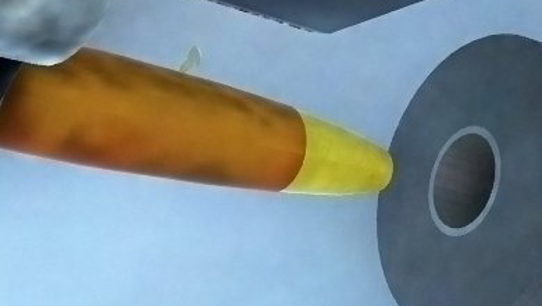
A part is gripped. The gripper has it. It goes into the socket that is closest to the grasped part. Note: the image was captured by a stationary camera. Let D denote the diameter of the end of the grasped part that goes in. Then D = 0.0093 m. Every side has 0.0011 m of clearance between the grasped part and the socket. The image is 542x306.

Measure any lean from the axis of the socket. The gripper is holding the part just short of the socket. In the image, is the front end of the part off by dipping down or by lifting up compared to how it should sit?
up
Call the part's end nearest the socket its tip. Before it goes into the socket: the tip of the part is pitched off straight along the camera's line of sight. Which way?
Away from the lens
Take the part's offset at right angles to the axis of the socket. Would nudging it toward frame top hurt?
No
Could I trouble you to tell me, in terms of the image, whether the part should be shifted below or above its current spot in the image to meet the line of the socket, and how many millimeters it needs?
Above, 1.6 mm
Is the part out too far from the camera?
Yes
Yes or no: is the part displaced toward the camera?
No
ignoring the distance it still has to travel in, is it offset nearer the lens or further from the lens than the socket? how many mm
further from the lens, 0.7 mm
